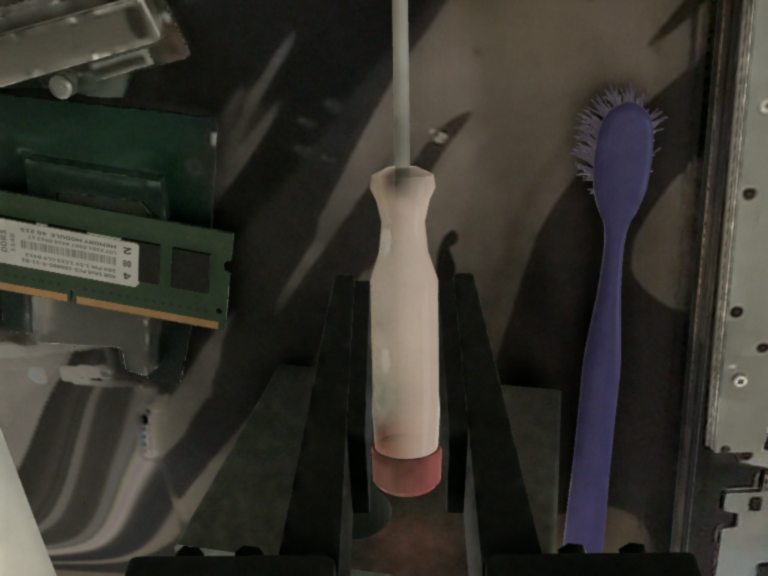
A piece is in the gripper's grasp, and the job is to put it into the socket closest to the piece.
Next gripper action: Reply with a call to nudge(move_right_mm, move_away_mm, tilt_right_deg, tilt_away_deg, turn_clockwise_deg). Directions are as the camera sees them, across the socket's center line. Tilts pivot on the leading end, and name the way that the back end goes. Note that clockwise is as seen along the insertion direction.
nudge(-12.0, 3.8, -1, -15, 0)
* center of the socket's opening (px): (354, 511)
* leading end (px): (406, 483)
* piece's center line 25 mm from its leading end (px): (405, 374)
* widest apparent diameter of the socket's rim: 75 px
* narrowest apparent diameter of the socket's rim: 53 px
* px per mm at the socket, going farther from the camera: 3.1
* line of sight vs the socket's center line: 47°
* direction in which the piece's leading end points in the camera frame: [0.02, 0.97, 0.23]
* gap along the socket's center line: 11 mm
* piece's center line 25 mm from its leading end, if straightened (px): (404, 389)
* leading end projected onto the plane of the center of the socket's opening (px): (407, 521)
